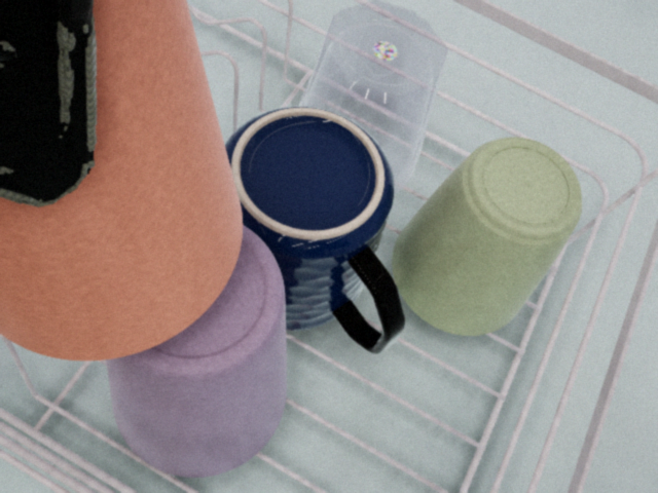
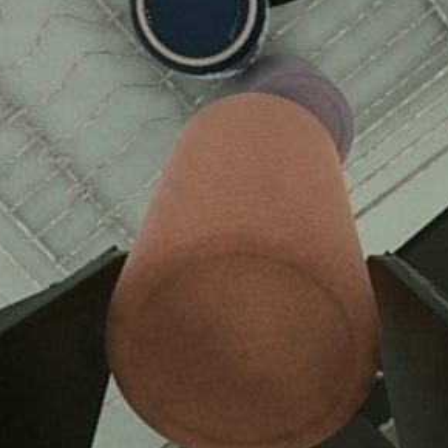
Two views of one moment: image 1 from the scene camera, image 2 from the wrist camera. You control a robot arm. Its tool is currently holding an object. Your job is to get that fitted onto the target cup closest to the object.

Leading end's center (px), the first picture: (105, 229)
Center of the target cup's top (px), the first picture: (194, 287)
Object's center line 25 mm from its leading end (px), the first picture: (85, 188)
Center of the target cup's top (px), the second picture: (297, 132)
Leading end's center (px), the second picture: (253, 179)
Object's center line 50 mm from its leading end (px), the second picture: (250, 218)
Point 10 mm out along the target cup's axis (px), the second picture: (299, 135)
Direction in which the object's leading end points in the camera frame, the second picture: [0.03, -0.26, 0.96]
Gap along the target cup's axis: 13 mm
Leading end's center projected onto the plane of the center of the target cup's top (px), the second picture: (253, 173)
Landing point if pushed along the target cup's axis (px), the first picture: (111, 247)
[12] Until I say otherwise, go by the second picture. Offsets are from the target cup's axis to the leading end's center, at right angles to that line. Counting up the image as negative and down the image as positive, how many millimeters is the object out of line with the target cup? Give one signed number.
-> +22 mm
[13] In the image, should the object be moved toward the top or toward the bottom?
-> Top
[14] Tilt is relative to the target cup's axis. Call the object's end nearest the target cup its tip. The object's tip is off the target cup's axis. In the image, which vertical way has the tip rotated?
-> Up
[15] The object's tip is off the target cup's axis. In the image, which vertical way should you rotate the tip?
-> Down
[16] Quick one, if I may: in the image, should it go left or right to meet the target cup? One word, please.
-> right
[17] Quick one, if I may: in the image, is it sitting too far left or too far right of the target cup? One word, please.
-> left
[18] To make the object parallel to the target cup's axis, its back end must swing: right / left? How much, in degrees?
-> Right, 1°
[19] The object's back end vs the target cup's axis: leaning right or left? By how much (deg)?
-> Left, 1°
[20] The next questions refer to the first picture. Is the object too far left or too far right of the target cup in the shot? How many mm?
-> Left, 24 mm
